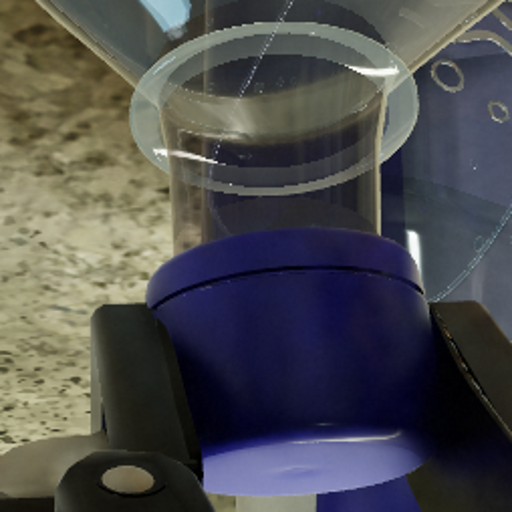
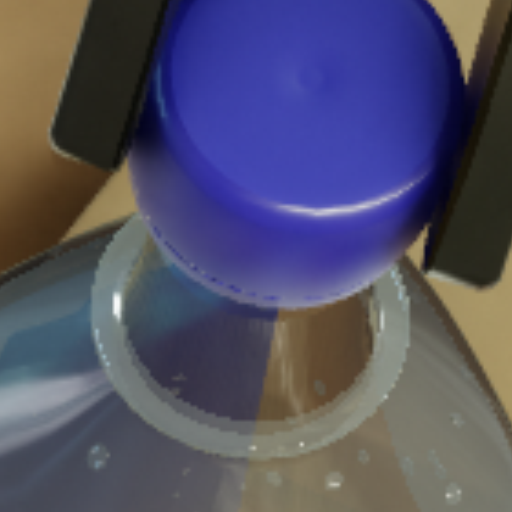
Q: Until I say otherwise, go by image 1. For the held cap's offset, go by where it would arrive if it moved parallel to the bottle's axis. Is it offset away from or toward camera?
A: Toward

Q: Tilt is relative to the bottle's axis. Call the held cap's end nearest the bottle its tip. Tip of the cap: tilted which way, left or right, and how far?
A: 3° to the left

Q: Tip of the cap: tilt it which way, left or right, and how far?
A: 3° to the right

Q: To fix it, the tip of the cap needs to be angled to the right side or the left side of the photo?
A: It needs to be angled to the right side.

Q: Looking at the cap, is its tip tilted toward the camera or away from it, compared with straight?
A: toward

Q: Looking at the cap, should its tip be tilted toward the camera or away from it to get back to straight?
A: away
